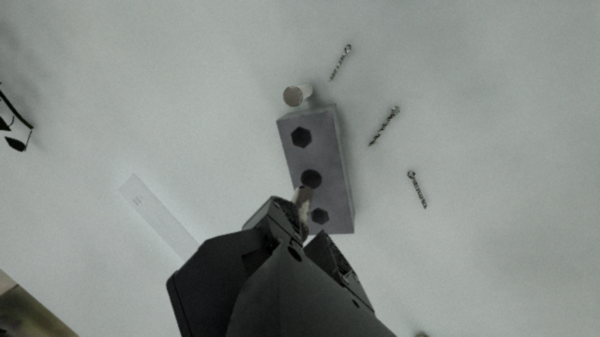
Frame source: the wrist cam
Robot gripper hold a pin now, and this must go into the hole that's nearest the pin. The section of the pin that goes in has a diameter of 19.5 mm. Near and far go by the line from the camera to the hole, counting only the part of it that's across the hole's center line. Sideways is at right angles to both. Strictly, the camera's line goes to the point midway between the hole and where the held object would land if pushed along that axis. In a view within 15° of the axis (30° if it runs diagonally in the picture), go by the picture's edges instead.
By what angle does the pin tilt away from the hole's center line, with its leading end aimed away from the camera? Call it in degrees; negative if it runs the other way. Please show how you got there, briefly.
Leading end at (304, 194)
20 mm back along its center line: (300, 203)
If it were straight, that would be at (299, 204)
The difference has a component of 1.2 px towards the camera
At about 0.92 px/mm, that's 1.2 / 0.92 = 1.3 mm
Its rear end leans asin(1.3 / 20) = 4° that way, so its leading end points away from the camera
Answer: 4

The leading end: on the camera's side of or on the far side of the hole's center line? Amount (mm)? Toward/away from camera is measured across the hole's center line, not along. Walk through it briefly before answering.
Leading end at (304, 194), hole at (311, 179)
Gap along the axis ≈ 31.3 mm
Pushed straight in, it lands at (310, 180)
Its miss has a component of 1.2 px away from the camera
Scale that way ≈ 0.8 px/mm
Offset = 1.2 / 0.8 = 1.5 mm
Answer: Far side, 1.5 mm

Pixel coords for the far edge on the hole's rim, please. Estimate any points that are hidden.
(307, 188)

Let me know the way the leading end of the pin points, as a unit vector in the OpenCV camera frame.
[0.18, -0.34, 0.92]

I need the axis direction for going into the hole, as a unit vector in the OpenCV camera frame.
[0.23, -0.38, 0.89]
